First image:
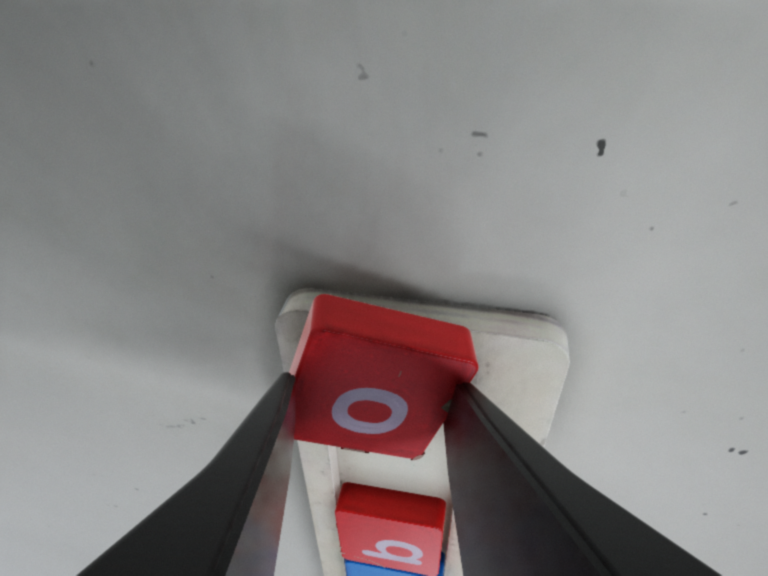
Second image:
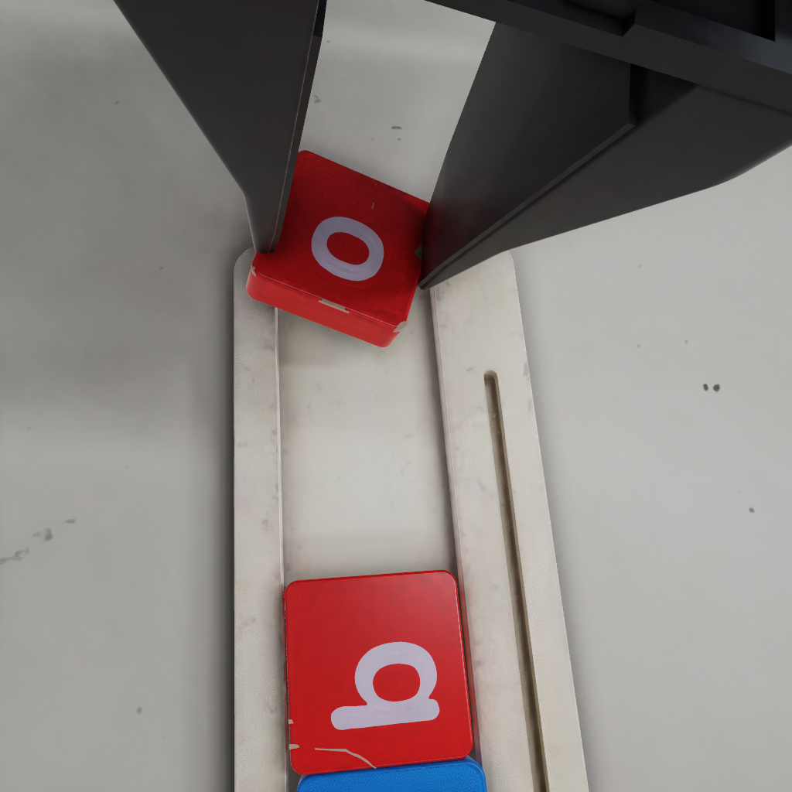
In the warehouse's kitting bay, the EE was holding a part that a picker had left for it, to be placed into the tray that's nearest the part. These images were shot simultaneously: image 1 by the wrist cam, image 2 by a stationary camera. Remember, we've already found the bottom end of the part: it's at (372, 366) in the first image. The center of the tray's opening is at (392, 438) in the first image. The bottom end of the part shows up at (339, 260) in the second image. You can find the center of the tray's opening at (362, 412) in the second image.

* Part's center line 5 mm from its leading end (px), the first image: (372, 385)
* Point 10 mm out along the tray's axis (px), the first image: (384, 474)
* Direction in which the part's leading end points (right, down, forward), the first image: [-0.04, -0.63, 0.78]
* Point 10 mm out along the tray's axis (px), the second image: (364, 396)
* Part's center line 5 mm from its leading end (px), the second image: (345, 248)
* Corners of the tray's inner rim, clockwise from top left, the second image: (273, 263), (431, 259), (464, 581), (281, 594)
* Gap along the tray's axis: 5.5 mm
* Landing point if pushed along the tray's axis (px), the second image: (339, 273)
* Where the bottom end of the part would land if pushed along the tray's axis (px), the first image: (377, 347)
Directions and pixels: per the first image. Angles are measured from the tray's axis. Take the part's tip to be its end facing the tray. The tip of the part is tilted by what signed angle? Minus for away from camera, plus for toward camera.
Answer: -2.6°
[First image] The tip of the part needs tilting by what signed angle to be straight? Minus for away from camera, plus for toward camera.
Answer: +2.6°
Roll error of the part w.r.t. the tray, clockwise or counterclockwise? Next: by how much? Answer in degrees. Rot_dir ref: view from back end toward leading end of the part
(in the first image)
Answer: Clockwise, 19.6°
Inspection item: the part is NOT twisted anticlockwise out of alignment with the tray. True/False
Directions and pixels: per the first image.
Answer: True
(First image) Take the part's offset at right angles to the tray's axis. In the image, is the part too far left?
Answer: Yes
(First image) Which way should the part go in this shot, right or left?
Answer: It should go right.
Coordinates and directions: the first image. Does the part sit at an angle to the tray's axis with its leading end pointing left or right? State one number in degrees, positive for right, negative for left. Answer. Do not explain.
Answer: -12.8
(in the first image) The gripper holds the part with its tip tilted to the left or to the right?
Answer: The tip is tilted to the left.
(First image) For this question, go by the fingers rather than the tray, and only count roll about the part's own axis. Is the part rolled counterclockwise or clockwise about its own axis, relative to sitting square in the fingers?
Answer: Clockwise
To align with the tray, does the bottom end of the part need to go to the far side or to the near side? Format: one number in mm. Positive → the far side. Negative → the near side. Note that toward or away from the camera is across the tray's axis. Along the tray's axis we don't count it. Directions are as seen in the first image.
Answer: +30.8
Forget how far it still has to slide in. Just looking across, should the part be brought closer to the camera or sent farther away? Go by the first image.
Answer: farther away
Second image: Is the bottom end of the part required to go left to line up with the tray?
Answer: No
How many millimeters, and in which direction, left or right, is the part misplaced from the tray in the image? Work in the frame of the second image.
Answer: 6.3 mm, left
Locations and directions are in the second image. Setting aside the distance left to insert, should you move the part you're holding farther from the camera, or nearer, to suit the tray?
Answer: Nearer
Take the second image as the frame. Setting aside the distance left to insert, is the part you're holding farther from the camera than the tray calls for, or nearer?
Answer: Farther
